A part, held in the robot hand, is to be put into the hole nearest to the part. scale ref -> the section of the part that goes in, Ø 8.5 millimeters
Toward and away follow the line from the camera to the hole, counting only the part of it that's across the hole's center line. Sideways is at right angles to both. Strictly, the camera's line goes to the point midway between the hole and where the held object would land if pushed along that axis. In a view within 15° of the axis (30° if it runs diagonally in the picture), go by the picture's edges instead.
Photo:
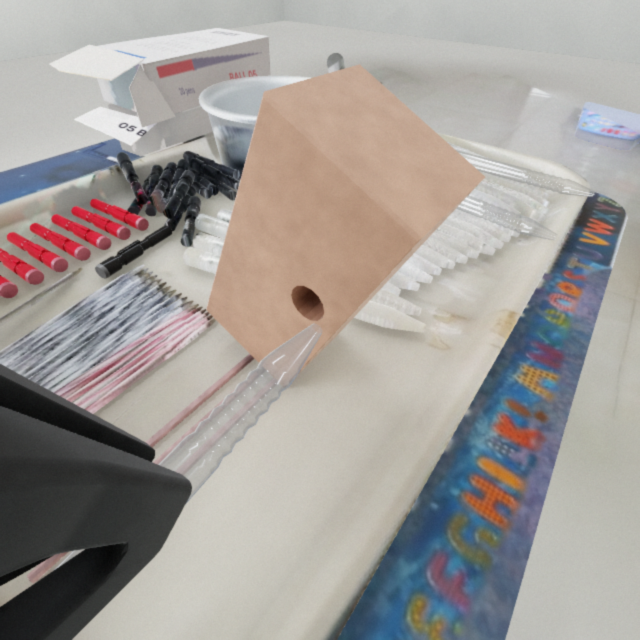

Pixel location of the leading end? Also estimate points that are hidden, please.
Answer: x=317, y=328
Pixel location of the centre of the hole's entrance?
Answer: x=307, y=303
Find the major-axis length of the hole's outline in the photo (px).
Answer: 42 px
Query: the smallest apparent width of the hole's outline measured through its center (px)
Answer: 24 px
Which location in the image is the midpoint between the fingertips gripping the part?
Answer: x=155, y=494
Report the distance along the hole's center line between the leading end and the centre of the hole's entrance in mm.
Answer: 4.8 mm
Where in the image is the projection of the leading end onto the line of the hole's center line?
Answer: x=296, y=312
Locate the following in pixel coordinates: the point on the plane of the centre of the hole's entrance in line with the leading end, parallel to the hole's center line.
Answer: x=327, y=318
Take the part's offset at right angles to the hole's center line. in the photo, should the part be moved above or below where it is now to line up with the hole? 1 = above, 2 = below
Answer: 1
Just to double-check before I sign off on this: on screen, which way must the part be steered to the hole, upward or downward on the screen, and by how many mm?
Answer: Upward, 7.0 mm
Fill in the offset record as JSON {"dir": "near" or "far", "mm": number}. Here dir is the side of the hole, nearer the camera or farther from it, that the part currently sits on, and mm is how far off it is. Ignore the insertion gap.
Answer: {"dir": "near", "mm": 2.3}
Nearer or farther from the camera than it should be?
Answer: nearer
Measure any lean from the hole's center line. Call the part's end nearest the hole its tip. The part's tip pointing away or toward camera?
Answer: toward
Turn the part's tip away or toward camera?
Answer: away
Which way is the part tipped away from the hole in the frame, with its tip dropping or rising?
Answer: rising
